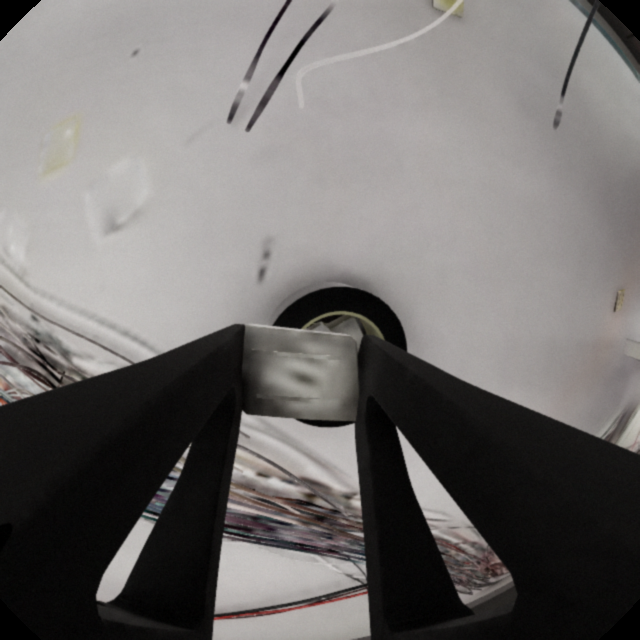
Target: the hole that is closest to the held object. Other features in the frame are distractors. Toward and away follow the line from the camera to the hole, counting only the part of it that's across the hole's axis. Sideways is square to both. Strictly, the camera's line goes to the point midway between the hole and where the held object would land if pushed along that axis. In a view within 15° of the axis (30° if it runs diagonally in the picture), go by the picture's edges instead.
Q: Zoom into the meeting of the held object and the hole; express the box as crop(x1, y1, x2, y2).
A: crop(110, 180, 430, 500)
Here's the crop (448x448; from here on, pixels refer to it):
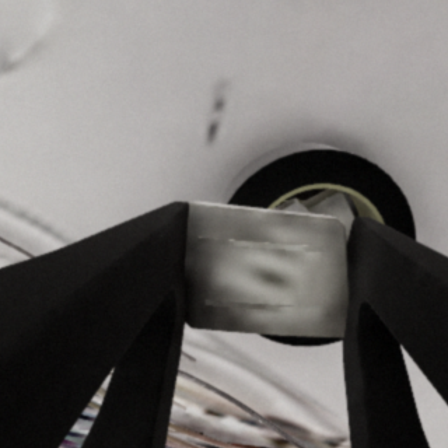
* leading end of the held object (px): (267, 264)
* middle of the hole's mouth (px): (320, 256)
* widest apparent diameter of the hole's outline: 138 px
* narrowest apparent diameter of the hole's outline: 125 px
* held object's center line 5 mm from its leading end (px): (268, 270)
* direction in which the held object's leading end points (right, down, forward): [-0.09, -0.02, 1.00]
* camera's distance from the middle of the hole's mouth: 11.0 cm
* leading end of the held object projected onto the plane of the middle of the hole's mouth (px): (252, 218)
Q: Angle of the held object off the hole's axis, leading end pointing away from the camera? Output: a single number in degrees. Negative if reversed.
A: +12
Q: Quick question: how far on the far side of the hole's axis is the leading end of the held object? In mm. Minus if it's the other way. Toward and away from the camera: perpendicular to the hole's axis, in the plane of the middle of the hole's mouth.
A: -18.3
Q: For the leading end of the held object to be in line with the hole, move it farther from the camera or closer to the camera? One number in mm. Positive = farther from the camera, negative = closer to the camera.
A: +18.3
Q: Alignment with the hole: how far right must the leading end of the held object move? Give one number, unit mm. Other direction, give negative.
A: +10.8
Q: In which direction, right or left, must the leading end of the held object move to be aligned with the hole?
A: right
